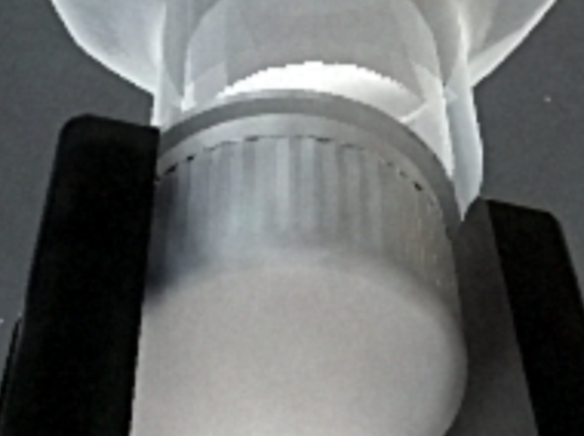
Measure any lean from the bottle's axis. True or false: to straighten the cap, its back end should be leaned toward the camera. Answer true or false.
false

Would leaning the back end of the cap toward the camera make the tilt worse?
Yes

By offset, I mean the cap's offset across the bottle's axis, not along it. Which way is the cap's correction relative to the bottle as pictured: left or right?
Right
